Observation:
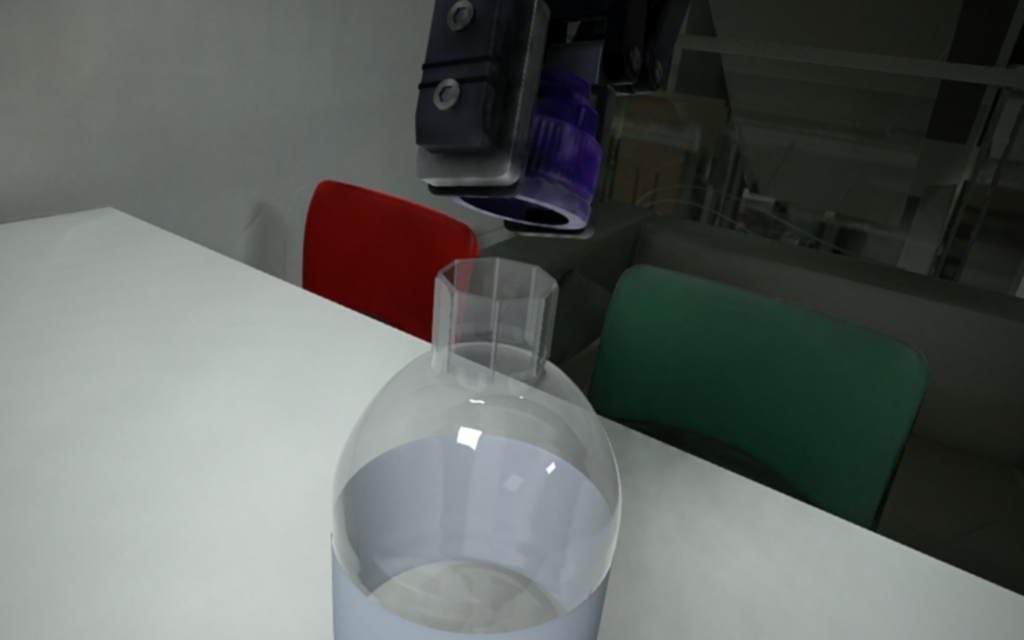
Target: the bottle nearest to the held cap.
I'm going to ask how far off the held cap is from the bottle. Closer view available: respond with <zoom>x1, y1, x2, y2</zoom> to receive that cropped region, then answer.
<zoom>310, 10, 690, 390</zoom>
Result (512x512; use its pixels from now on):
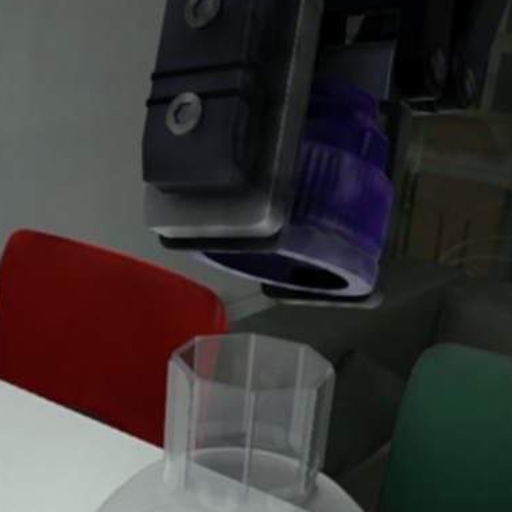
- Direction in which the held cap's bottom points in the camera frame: [-0.23, 0.97, -0.03]
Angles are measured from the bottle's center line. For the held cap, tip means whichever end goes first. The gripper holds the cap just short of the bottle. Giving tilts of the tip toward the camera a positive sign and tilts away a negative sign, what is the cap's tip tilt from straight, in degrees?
+26.3°
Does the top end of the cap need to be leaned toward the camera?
Yes
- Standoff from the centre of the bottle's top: 1.37 cm
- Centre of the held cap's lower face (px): x=274, y=269
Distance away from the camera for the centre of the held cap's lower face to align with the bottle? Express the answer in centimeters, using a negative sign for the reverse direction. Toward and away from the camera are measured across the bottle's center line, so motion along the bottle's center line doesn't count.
-0.63
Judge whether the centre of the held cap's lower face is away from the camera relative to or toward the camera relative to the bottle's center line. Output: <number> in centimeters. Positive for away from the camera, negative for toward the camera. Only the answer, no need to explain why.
+0.63
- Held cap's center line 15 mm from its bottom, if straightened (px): x=283, y=174
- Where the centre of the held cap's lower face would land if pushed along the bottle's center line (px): x=267, y=348
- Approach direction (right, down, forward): [-0.09, 0.90, 0.42]
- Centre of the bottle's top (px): x=254, y=361
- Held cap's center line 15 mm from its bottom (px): x=295, y=179
